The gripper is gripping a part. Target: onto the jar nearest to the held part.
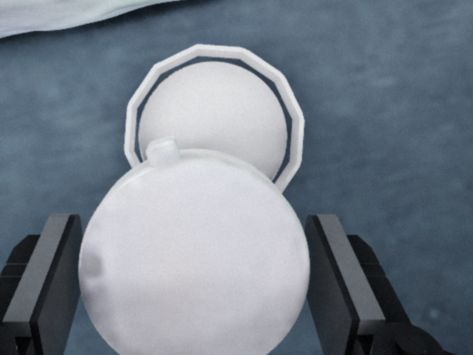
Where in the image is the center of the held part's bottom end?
(194, 251)

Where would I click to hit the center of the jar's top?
(214, 134)

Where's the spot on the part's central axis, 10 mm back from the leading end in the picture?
(194, 267)

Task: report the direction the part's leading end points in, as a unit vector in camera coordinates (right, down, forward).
[-0.03, -0.13, 0.99]

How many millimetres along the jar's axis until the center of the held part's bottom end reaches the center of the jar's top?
Can't tell exactly when looking along the axis: roughly 4 to 18 mm. A look from the side would settle it.

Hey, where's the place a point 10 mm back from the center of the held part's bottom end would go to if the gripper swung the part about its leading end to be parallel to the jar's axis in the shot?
(193, 261)

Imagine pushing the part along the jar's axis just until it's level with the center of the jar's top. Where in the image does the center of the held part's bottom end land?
(195, 241)

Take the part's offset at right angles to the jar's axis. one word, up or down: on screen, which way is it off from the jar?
down

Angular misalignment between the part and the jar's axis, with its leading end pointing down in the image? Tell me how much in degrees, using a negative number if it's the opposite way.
-9

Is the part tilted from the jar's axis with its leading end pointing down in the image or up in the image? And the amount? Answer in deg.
9° up
